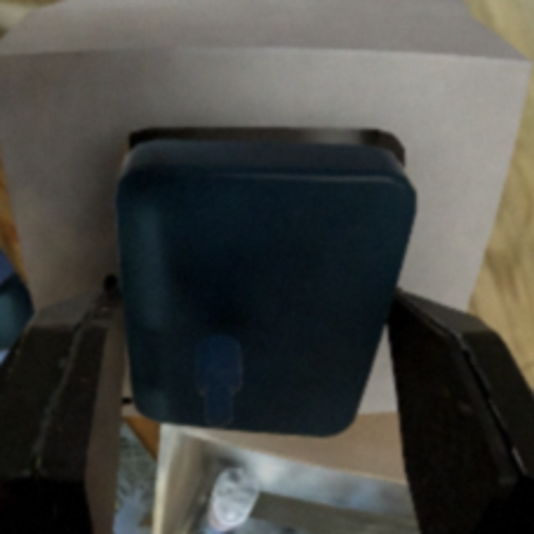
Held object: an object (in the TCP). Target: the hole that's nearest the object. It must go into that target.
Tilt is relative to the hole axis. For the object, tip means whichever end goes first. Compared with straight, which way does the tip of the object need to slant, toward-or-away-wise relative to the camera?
Toward the camera
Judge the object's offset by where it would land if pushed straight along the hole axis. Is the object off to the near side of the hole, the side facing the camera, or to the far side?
near
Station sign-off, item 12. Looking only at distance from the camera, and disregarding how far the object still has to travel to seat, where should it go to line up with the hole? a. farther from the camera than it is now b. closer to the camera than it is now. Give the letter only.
a
